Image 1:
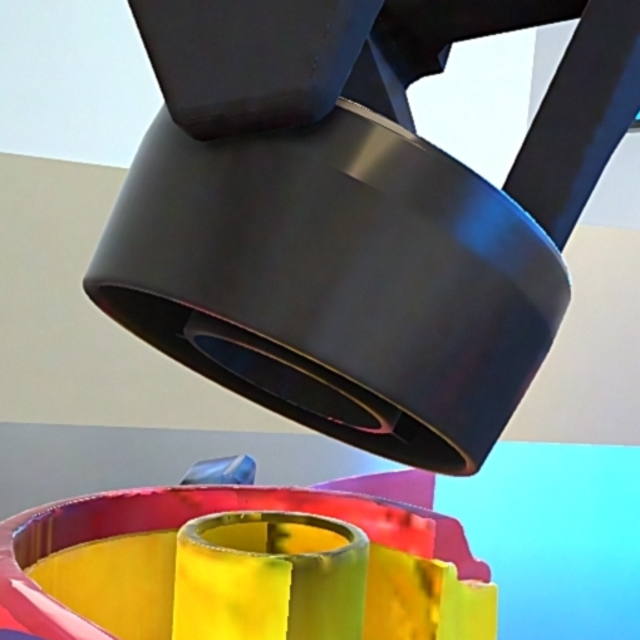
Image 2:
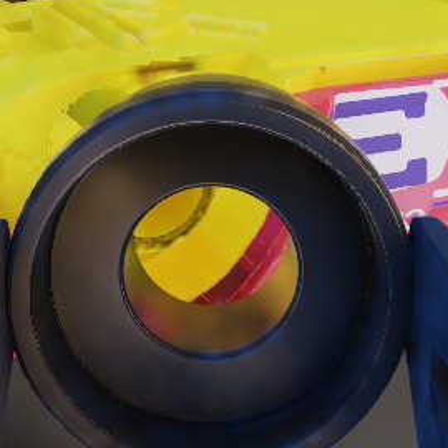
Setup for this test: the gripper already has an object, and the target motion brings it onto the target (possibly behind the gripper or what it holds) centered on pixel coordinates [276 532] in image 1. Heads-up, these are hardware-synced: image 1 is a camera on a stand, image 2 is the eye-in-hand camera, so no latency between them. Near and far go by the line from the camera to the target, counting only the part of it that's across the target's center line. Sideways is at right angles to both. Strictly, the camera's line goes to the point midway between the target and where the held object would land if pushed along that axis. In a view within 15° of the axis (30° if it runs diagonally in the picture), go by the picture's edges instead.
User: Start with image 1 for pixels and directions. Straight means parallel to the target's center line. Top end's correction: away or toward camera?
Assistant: toward
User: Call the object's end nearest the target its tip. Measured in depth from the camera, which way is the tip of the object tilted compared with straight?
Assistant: Toward the camera
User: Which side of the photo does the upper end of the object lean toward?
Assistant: The right.
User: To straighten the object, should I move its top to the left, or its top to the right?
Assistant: Top to the left
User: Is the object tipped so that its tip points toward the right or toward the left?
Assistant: Its tip points toward the left.
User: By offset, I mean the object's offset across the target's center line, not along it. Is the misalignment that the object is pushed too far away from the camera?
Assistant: No
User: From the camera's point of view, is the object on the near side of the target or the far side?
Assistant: The near side.
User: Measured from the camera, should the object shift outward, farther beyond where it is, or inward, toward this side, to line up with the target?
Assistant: Outward
